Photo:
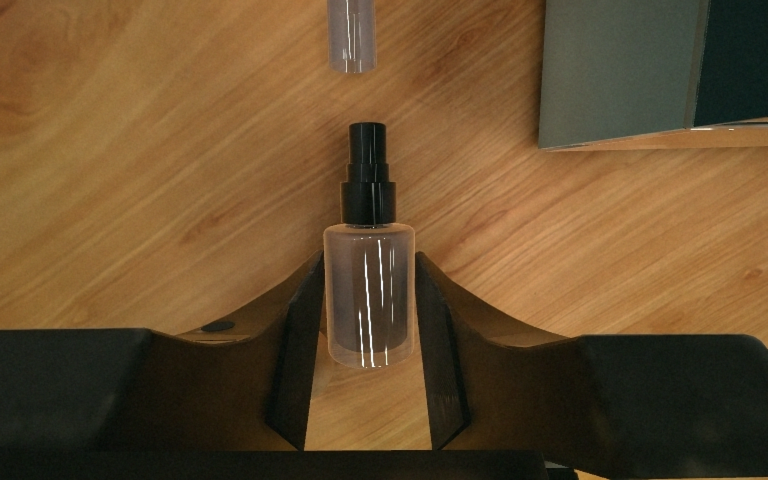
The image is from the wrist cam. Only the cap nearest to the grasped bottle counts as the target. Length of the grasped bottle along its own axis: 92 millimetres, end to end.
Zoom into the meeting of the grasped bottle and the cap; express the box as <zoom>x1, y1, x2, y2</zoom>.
<zoom>170, 0, 510, 340</zoom>
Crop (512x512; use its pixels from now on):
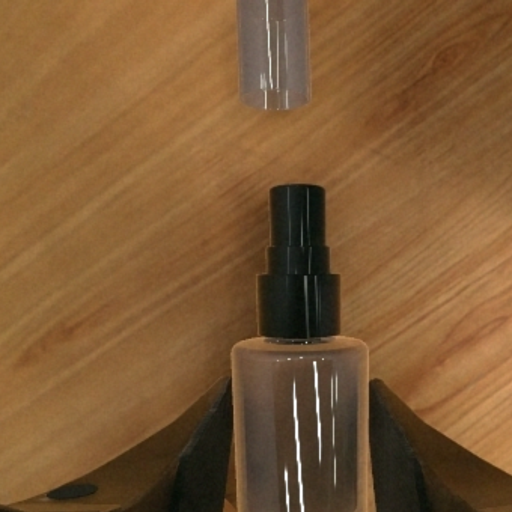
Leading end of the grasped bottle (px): (297, 187)
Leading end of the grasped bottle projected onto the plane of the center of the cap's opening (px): (294, 85)
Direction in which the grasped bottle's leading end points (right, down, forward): [-0.01, -0.99, -0.17]
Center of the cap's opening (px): (275, 100)
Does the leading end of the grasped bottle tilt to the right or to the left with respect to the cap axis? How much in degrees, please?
1° right
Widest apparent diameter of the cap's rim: 65 px
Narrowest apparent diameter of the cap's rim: 20 px
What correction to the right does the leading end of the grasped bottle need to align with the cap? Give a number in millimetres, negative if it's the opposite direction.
-5.0
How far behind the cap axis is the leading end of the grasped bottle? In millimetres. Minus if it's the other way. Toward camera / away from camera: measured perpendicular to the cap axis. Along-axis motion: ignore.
-12.4
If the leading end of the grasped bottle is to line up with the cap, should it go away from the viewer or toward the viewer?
Away
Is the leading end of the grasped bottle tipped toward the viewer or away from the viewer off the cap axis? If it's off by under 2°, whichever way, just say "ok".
ok
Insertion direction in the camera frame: [-0.02, -0.98, -0.19]
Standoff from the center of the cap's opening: 24.2 mm
